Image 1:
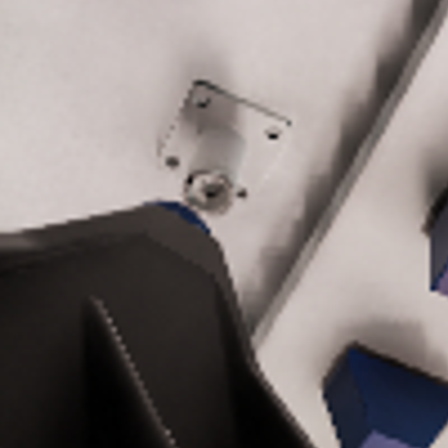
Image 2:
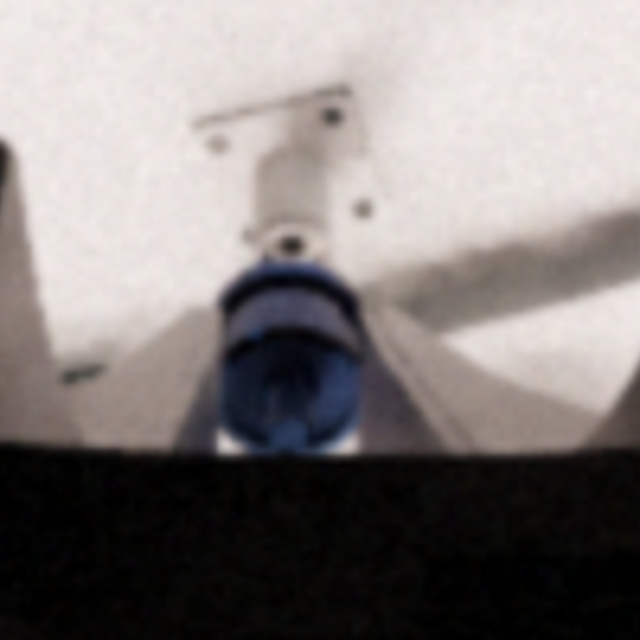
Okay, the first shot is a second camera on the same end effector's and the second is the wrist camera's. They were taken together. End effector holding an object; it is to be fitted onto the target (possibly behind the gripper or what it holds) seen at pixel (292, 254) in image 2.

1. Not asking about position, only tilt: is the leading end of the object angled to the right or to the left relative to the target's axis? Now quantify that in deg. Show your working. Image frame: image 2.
Leading end at (287, 327)
20 mm back along its center line: (290, 423)
If it were straight, that would be at (290, 465)
The difference has a component of 0.9 px to the right
At about 12.7 px/mm, that's 0.9 / 12.7 = 0.1 mm
Its back end leans asin(0.1 / 20) = 0° that way
So: 0°
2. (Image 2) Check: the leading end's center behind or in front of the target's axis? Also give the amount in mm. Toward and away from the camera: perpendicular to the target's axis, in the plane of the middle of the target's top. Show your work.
Image 2: leading end at (287, 327), target at (292, 254)
Image 1: leading end at (168, 245), target at (208, 195)
Let g be the gap along the axis, d the offset away from image 2's camera, and s the offset to the right in image 2
s ≈ -0.6 mm
In image 2 it looks 6.8 mm out along the axis: 0.55 g + 0.83 d = 6.8
In image 1 it looks -3.6 mm across the axis (right is positive): 0.9 d + 0.43 s = -3.6
Solving: g = 18.0 mm, d = -3.7 mm
So: 3.7 mm in front
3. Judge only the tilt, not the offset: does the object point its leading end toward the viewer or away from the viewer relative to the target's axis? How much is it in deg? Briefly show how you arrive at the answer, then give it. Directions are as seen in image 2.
Leading end at (287, 327)
20 mm back along its center line: (290, 423)
If it were straight, that would be at (290, 465)
The difference has a component of 38.0 px toward the viewer
At about 9.2 px/mm, that's 38.0 / 9.2 = 4.1 mm
Its back end leans asin(4.1 / 20) = 12° that way, so its leading end points away from the viewer
So: 12° away
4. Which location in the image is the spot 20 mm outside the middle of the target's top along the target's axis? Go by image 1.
(188, 266)
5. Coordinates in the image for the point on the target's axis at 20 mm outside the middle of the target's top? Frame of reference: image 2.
(295, 372)
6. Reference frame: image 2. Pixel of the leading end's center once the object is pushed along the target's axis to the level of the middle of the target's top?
(285, 224)
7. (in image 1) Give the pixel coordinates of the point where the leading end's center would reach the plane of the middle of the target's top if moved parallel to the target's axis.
(187, 183)
